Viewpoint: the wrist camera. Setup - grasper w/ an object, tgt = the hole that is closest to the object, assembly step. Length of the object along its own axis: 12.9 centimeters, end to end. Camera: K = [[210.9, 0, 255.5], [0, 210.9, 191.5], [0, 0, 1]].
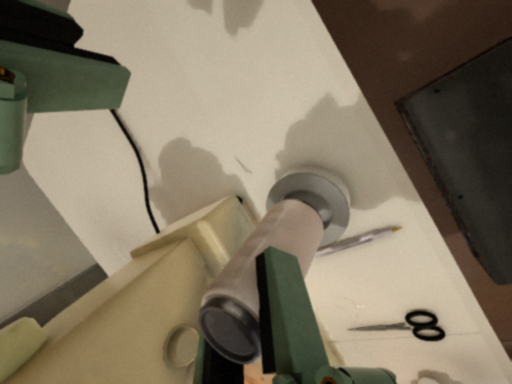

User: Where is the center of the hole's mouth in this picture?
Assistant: [304, 212]
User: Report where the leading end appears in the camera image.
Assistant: [295, 221]
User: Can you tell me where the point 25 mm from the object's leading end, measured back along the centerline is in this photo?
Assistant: [288, 233]
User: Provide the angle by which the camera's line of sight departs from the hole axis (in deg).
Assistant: 29
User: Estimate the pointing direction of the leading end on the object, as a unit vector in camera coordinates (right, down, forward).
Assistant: [0.42, -0.31, 0.85]
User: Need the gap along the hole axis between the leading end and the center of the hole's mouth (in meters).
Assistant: 0.0241
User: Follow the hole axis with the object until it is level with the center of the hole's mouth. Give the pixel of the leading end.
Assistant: [300, 211]
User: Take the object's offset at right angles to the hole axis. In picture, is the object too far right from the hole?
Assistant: No
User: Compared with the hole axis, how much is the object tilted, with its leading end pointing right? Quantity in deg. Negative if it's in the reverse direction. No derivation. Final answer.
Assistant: 3
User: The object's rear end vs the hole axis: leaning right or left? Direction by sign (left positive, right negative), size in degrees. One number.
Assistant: 3
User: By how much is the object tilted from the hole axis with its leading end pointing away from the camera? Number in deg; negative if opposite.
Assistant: 2
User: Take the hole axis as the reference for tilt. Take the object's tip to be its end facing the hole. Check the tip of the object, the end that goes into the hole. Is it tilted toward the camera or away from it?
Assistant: Away from it
